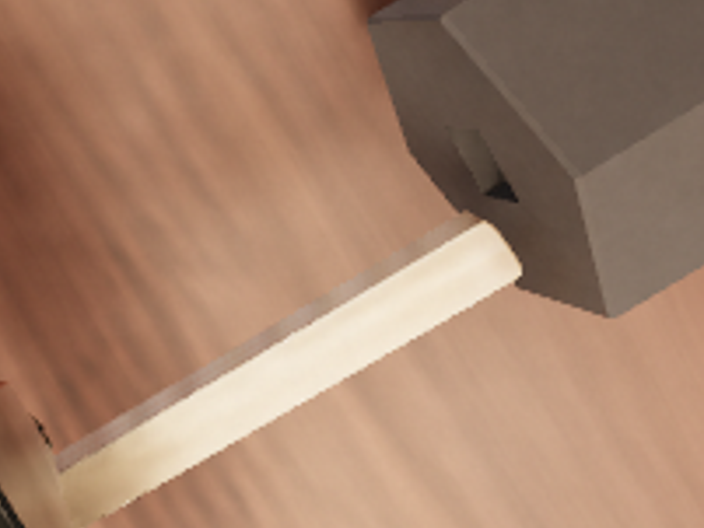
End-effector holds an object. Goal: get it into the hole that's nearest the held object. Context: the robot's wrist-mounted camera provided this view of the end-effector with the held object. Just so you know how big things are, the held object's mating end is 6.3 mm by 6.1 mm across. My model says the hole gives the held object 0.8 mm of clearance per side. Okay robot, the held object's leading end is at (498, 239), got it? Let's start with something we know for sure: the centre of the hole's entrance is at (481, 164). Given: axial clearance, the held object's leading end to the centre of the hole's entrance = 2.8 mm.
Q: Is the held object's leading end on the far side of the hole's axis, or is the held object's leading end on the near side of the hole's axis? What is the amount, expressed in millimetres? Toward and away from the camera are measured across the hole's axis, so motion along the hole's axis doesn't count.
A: 0 mm
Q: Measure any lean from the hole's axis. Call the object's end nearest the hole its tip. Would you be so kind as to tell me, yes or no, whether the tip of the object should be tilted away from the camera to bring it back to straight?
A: Yes
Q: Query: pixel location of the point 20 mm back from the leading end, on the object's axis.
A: (307, 353)
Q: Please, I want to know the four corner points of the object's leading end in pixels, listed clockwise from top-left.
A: (471, 205), (492, 216), (527, 273), (504, 261)
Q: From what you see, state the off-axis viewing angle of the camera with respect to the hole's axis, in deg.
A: 72
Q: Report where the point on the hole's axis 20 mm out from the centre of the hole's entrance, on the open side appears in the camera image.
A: (295, 277)
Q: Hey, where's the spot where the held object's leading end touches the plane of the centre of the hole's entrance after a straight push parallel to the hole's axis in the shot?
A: (525, 223)
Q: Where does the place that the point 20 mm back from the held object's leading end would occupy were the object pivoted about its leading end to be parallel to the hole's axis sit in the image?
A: (310, 353)
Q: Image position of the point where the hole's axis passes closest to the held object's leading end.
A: (455, 179)
